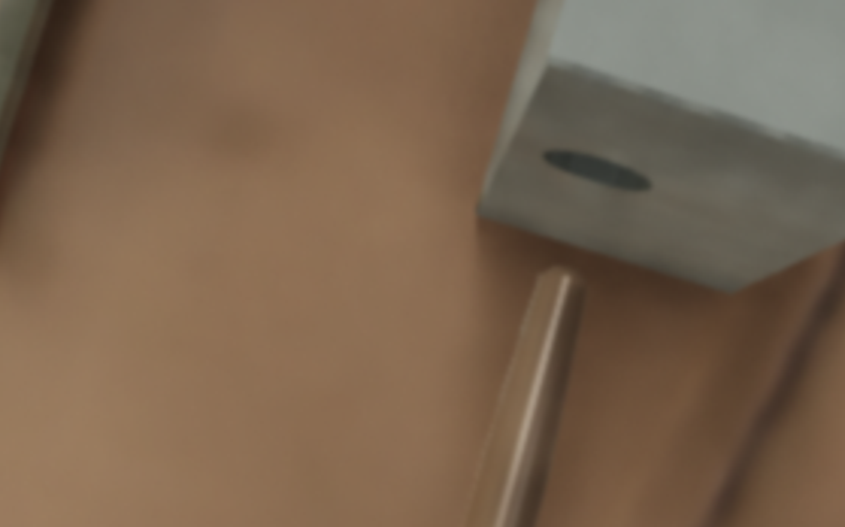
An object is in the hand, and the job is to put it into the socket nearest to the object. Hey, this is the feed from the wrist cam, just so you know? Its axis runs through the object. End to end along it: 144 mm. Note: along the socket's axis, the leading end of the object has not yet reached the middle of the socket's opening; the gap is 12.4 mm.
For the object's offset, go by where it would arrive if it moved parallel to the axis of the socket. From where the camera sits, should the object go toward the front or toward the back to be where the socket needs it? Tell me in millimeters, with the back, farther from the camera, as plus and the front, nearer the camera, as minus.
+4.4 mm

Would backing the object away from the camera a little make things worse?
No

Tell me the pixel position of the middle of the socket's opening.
[599, 171]

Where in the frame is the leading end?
[567, 269]

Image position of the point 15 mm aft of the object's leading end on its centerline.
[532, 402]

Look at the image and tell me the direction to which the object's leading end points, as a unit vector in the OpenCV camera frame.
[0.25, -0.96, 0.09]

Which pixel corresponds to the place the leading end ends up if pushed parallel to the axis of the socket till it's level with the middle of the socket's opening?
[598, 162]
